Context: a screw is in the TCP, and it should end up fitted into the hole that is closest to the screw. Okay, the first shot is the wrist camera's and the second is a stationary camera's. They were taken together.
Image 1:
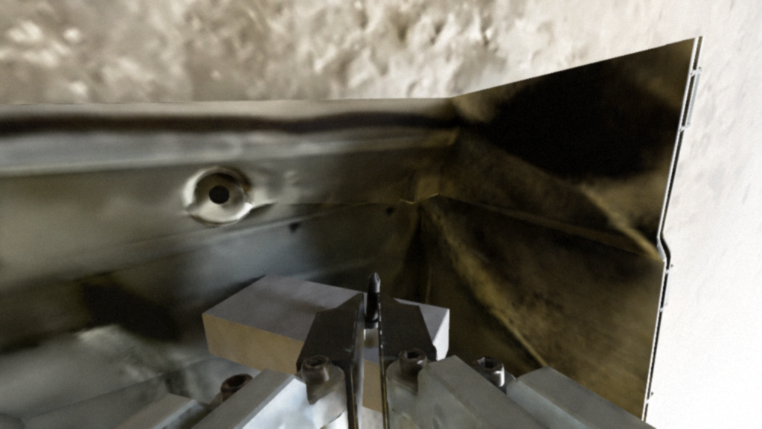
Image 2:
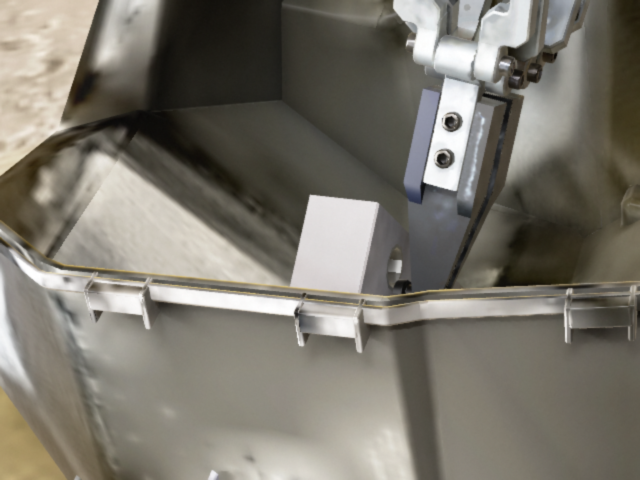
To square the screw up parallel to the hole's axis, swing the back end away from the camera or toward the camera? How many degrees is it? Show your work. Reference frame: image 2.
If it were straight, the screw would be seen about 70° from end-on
It's seen about 65° from end-on
Its back end leans 70 - 65 = 5° toward the camera, so its leading end points away from the camera
Final answer: away, 5°

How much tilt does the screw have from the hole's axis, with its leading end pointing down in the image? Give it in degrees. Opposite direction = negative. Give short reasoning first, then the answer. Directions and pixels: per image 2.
Leading end at (397,291)
10 mm back along its center line: (430,296)
If it were straight, that would be at (431,295)
The difference has a component of 0.4 px down in the image
At about 3.62 px/mm, that's 0.4 / 3.62 = 0.1 mm
Its back end leans asin(0.1 / 10) = 1° that way, so its leading end points up in the image
Final answer: -1

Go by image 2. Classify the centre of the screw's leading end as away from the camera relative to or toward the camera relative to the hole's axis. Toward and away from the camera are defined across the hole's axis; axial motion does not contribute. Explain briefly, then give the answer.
Image 2: leading end at (397,291), hole at (394,267)
Image 1: leading end at (371,323), hole at (371,337)
Let g be the gap along the axis, d the offset away from image 2's camera, and s the offset downward in image 2
s ≈ 6.5 mm
In image 2 it looks 1.6 mm out along the axis: 0.94 g + 0.34 d = 1.6
In image 1 it looks -0.1 mm across the axis (right is positive): -0.97 d + 0.23 s = -0.1
Solving: g = 1.1 mm, d = 1.6 mm
Final answer: away

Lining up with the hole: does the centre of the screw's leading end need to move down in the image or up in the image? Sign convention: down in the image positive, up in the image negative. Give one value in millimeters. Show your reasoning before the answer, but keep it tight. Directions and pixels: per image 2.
Leading end at (397,291), hole at (394,267)
Gap along the axis ≈ 1.2 mm
Pushed straight in, it lands at (394,290)
Its miss has a component of 23.2 px down in the image
Scale that way ≈ 3.6 px/mm
Offset = 23.2 / 3.6 = 6.4 mm
Final answer: -6.4
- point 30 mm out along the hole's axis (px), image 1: (368,262)
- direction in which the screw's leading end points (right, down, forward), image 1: [-0.07, 0.96, 0.28]
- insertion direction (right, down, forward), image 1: [0.03, 0.96, 0.27]
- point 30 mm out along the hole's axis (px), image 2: (498,280)
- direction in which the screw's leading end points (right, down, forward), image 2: [-0.88, -0.12, 0.46]
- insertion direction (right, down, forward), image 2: [-0.92, -0.11, 0.37]
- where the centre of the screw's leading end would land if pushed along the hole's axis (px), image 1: (371,326)

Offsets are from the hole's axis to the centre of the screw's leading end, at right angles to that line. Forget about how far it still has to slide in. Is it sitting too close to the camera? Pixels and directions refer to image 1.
No
